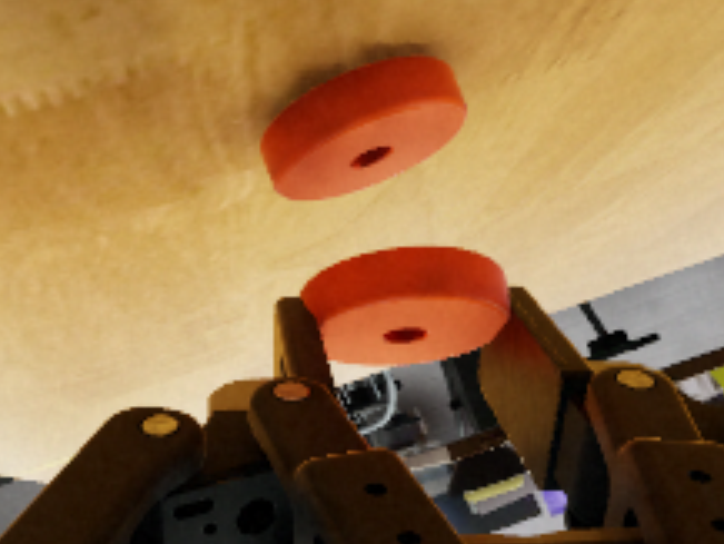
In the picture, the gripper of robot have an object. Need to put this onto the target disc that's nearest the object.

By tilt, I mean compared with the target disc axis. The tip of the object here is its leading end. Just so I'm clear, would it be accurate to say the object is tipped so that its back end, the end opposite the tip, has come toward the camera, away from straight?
Yes

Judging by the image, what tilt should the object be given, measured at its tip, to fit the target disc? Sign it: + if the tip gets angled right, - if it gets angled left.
-13°

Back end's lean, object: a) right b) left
b

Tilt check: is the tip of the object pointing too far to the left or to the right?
right

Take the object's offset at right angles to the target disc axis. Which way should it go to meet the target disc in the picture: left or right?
Right

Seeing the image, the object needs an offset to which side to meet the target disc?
The right

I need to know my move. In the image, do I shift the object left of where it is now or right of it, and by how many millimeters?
Right of it, 3.5 mm
